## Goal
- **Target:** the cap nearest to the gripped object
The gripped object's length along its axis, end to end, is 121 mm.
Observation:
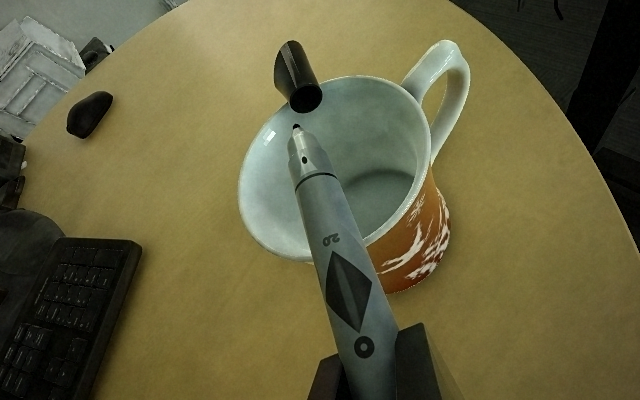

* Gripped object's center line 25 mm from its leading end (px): (309, 165)

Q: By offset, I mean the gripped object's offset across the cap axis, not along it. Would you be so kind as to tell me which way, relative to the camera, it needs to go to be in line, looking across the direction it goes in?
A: Away from the camera

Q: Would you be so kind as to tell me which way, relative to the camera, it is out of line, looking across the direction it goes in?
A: Toward the camera
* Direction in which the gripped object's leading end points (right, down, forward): [-0.25, -0.76, 0.60]
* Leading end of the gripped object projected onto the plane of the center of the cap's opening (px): (283, 93)
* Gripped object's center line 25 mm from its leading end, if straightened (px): (312, 168)
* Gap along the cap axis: 20.3 mm
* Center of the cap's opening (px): (306, 99)

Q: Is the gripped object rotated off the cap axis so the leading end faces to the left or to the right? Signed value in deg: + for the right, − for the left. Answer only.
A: 1.3
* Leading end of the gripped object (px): (294, 122)

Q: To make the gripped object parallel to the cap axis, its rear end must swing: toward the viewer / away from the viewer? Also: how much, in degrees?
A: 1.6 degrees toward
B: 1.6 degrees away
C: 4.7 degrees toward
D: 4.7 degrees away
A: D

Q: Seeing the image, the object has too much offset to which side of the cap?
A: The left
